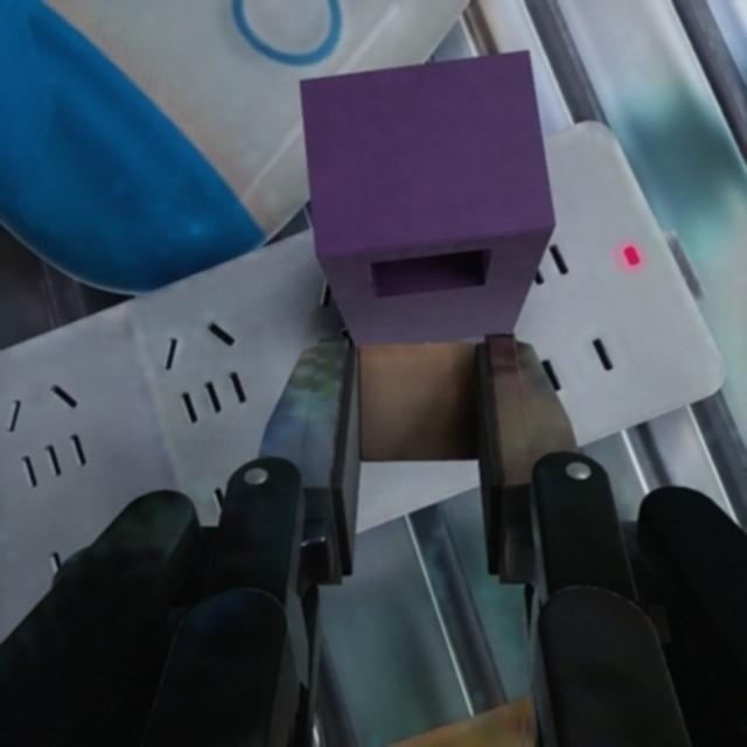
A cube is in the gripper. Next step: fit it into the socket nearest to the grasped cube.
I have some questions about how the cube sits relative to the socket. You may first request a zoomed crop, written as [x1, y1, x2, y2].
[230, 120, 610, 500]
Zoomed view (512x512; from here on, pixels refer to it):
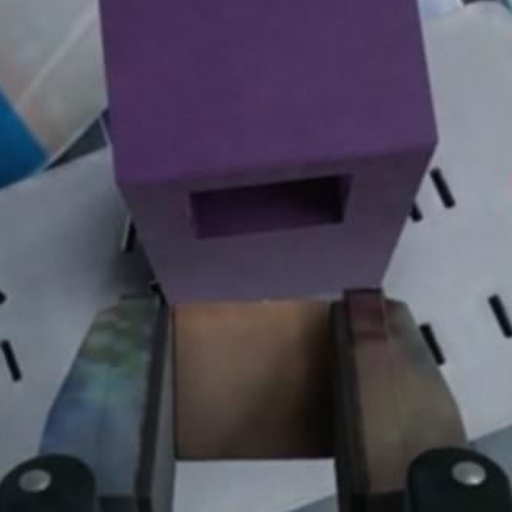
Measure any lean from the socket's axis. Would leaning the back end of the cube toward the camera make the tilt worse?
No
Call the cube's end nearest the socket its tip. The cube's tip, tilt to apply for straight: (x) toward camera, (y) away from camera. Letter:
y
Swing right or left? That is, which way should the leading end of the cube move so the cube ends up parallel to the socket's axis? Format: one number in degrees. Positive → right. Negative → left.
-5.5
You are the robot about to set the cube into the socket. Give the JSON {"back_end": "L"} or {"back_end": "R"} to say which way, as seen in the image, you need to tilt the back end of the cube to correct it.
{"back_end": "R"}
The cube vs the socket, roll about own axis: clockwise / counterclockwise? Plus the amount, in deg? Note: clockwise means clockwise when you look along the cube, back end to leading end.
0.0°
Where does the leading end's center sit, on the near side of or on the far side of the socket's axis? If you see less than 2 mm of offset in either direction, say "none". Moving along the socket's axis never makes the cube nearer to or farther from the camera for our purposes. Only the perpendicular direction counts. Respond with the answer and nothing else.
far side
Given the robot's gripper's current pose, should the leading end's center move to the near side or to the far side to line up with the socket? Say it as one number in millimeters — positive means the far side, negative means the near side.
-3.3
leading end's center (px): x=251, y=310
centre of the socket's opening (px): x=268, y=209
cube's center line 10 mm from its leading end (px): x=253, y=386
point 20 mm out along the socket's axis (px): x=286, y=358
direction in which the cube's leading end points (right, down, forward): [-0.01, -1.00, 0.09]
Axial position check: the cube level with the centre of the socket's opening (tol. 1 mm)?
no
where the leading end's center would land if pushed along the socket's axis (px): x=241, y=219
